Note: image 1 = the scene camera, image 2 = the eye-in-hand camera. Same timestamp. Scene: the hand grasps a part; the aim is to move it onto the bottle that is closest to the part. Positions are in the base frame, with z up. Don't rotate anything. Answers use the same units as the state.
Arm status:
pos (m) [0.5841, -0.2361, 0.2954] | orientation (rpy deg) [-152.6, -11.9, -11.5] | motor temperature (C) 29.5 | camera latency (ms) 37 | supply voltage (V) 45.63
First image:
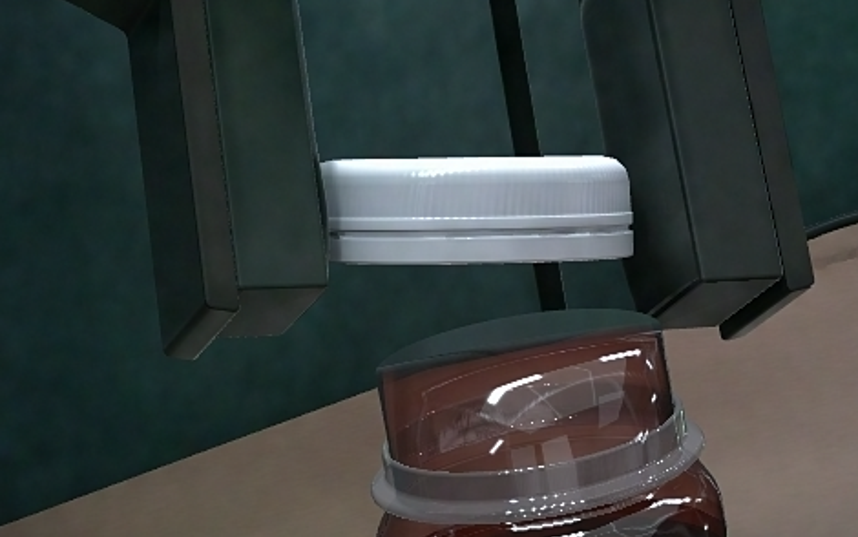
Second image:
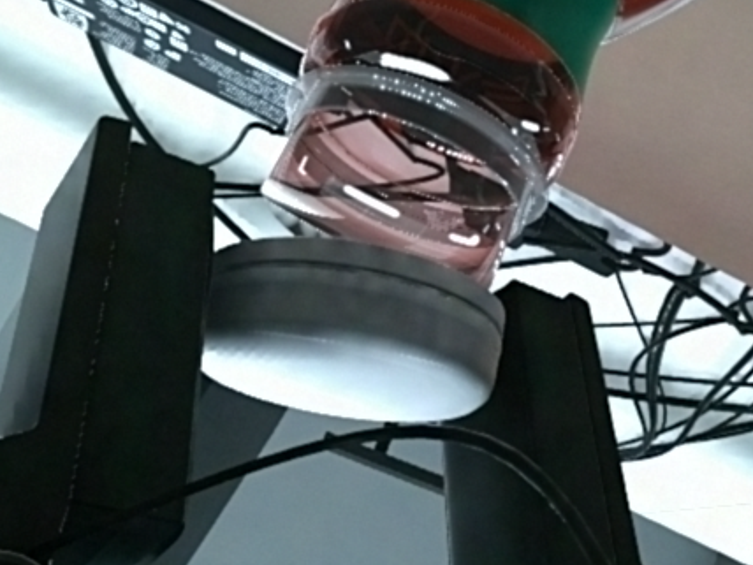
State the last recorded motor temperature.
29.5 C
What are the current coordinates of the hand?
[0.5841, -0.2361, 0.2954]
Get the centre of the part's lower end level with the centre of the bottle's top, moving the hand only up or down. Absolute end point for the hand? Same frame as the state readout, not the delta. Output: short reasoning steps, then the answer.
Now at [0.5841, -0.2361, 0.2954]
Move by [0.0000, 0.0000, -0.0110]
x: 0.5841 + 0.0000 = 0.5841
y: -0.2361 + 0.0000 = -0.2361
z: 0.2954 - 0.0110 = 0.2844
Answer: [0.5841, -0.2361, 0.2844]
